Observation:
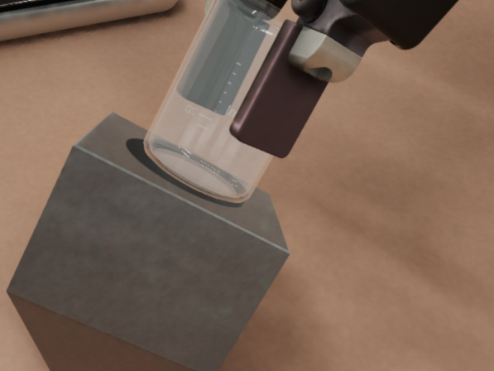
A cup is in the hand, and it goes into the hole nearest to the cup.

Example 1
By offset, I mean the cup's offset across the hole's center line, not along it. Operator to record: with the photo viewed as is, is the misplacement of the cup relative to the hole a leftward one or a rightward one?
Rightward

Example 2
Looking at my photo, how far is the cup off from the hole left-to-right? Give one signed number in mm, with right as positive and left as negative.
+2.9 mm

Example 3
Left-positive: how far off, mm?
-2.9 mm
